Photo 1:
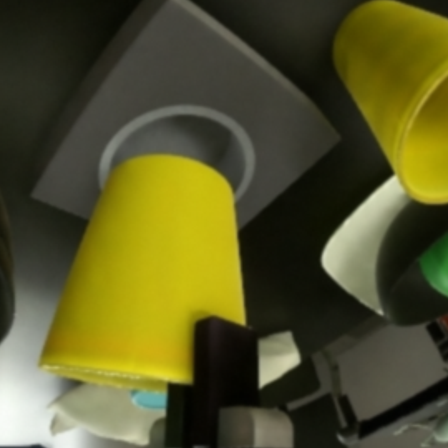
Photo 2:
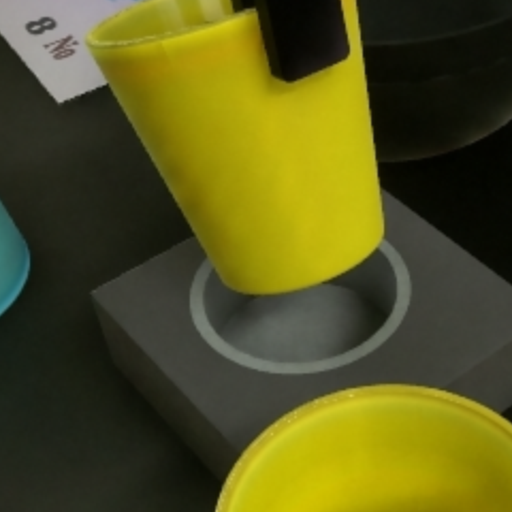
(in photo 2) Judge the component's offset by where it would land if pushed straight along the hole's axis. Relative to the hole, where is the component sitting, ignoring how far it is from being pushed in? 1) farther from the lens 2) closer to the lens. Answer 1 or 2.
1
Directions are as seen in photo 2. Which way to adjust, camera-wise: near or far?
Near.
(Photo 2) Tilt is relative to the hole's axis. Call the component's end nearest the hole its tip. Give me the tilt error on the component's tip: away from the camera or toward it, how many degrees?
Toward the camera, 20°
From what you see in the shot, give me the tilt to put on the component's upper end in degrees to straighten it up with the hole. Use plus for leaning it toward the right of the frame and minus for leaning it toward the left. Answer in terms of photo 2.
11°
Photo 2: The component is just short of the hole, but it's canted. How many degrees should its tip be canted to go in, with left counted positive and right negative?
+11°
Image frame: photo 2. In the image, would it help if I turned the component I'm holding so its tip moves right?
No
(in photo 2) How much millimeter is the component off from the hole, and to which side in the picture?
2.3 mm to the right
